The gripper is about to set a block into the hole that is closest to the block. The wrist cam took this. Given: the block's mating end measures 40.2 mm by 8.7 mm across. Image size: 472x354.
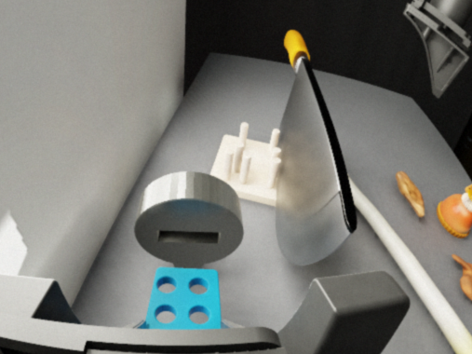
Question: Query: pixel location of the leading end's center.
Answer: (186, 271)
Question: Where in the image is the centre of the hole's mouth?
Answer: (188, 237)
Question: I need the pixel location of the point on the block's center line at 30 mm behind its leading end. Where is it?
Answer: (184, 312)
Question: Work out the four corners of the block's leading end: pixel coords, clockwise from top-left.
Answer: (157, 266), (216, 268), (214, 275), (158, 274)
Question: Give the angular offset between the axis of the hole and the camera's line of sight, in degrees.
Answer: 53.4 degrees
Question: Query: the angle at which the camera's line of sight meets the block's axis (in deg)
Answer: 54.9 degrees
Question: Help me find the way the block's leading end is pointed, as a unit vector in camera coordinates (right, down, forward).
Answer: [0.06, -0.64, 0.77]
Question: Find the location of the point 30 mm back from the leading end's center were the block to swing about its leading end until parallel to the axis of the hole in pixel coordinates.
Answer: (184, 314)
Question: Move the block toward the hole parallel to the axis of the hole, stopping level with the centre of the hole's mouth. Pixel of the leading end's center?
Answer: (188, 235)
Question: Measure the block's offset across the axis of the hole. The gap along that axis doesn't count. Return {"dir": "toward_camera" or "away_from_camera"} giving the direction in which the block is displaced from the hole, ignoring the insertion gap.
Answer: {"dir": "toward_camera"}
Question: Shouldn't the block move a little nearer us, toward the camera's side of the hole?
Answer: No
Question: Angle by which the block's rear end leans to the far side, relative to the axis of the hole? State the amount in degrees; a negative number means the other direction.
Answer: -5.2
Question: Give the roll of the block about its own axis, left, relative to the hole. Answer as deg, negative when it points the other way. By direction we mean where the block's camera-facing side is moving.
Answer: -0.2
